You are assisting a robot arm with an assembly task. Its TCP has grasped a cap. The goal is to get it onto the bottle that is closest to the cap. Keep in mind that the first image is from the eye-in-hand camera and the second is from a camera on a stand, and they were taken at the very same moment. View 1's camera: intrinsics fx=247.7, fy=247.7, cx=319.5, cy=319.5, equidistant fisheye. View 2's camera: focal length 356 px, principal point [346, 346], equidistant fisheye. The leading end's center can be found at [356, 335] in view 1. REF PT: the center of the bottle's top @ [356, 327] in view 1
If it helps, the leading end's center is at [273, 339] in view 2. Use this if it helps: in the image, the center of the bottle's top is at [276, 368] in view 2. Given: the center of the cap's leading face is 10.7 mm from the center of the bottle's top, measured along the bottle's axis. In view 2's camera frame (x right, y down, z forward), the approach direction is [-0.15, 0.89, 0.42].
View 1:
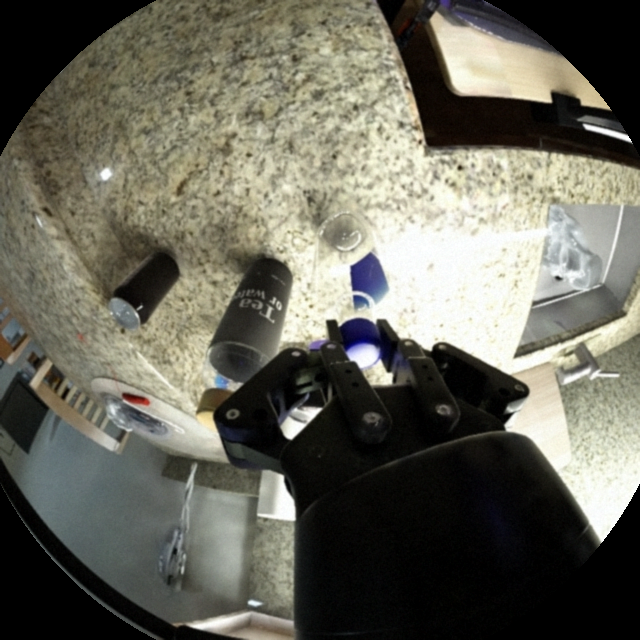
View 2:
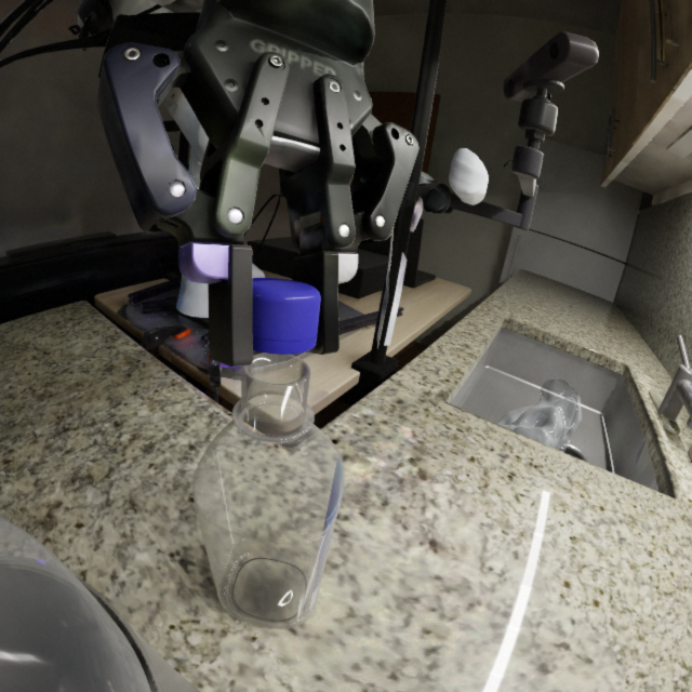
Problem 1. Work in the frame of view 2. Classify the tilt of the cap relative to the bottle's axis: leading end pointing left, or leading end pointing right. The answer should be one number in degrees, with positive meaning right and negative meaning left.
-1
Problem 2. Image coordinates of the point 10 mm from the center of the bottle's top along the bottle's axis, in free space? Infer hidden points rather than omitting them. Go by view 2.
[278, 343]
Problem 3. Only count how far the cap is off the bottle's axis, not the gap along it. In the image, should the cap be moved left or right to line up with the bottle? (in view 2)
Right
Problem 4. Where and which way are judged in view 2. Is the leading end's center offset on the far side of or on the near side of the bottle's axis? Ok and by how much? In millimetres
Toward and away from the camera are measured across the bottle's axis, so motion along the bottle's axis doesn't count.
1.6 mm to the far side
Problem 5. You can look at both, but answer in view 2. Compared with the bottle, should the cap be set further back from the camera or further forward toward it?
Further forward
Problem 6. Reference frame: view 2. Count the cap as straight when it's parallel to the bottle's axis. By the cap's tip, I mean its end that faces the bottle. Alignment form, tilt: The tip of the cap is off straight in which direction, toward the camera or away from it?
The tip is off straight by 7° toward the camera.
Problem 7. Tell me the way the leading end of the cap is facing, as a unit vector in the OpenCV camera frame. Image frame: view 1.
[-0.04, -0.59, 0.80]
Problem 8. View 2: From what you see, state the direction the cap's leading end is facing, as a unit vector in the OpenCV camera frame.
[-0.16, 0.94, 0.31]
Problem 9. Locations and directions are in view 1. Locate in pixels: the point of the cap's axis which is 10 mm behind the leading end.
[359, 345]
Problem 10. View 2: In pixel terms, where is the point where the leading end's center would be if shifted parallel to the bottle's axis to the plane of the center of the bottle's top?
[272, 365]
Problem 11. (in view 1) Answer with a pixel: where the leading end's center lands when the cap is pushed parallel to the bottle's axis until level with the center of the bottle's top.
[355, 324]
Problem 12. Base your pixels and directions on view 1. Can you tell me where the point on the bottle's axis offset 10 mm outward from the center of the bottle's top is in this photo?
[357, 337]
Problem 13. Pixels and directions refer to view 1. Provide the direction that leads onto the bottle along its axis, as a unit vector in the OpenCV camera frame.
[0.04, -0.66, 0.75]
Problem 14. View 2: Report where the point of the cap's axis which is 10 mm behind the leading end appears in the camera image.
[276, 311]
